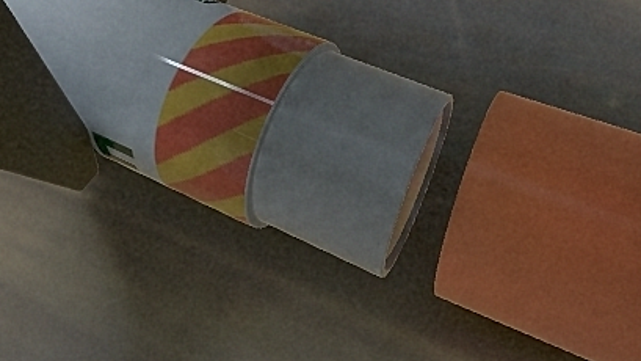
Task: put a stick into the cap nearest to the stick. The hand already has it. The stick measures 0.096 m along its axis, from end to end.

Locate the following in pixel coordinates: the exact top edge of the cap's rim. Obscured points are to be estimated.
(499, 98)

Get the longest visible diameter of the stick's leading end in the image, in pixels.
195

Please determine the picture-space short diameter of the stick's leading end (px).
19

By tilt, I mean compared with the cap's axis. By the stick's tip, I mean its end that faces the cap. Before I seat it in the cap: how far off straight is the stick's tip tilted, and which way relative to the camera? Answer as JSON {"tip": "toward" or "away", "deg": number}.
{"tip": "away", "deg": 4.1}

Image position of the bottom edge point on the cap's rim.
(439, 287)

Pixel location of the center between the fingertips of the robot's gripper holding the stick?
(133, 83)

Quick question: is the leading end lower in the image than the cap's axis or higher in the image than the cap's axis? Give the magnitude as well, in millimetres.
2 mm lower

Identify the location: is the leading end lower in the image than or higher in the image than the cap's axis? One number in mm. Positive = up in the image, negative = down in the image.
-2

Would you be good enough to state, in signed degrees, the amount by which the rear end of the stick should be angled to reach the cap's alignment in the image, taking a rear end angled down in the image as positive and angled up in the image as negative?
+2.2°

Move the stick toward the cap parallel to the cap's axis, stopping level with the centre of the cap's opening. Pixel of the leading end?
(464, 201)

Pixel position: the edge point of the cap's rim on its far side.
(477, 194)

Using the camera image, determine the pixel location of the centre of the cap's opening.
(470, 190)

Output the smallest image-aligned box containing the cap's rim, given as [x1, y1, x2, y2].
[436, 97, 499, 287]

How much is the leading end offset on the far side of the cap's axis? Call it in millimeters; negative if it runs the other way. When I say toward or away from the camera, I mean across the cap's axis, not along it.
-3

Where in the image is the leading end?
(420, 184)

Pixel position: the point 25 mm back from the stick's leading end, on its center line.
(254, 115)

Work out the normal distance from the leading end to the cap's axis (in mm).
3
